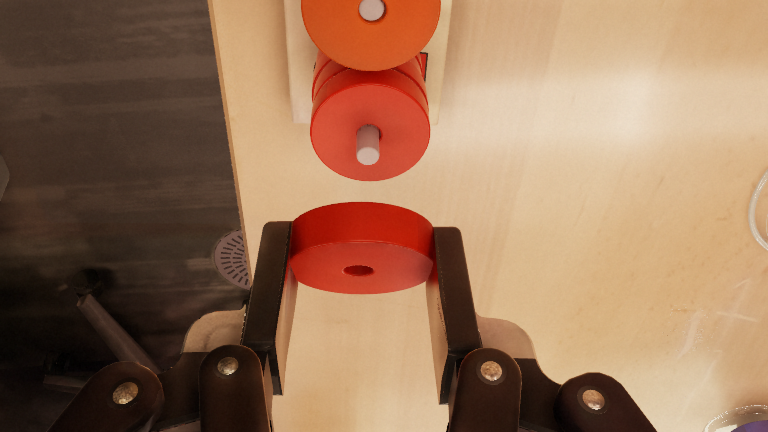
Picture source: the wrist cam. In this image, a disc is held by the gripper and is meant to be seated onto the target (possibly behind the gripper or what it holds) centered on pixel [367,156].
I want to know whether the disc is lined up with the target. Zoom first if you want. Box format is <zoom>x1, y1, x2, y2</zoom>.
<zoom>200, 80, 480, 360</zoom>
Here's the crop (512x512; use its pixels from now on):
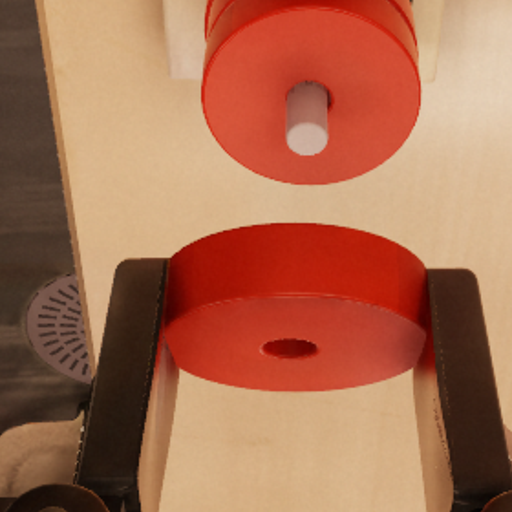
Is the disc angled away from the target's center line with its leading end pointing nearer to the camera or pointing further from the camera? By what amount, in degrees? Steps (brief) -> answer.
If it were straight, the disc would be seen about 44° from end-on
It's seen about 66° from end-on
Its back end leans 66 - 44 = 22° further from the camera, so its leading end points nearer to the camera
Answer: nearer, 22 degrees
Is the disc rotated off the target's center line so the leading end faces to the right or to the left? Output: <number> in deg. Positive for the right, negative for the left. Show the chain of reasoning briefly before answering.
Leading end at [295, 280]
10 mm back along its center line: [295, 348]
If it were straight, that would be at [295, 333]
The difference has a component of 0.9 px to the left
At about 7.47 px/mm, that's 0.9 / 7.47 = 0.1 mm
Its back end leans asin(0.1 / 10) = 1° that way, so its leading end points to the right
Answer: 1
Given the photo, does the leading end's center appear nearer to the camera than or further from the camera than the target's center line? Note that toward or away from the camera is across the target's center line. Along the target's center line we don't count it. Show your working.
Leading end at [295, 280], target at [306, 140]
Gap along the axis ≈ 34.4 mm
Pushed straight on, it lands at [295, 130]
Its miss has a component of 10.1 px nearer to the camera
Scale that way ≈ 4.97 px/mm
Offset = 10.1 / 4.97 = 2.0 mm
Answer: nearer
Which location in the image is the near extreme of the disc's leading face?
[293, 220]
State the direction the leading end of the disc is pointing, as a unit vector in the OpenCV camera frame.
[-0.01, -0.90, 0.43]
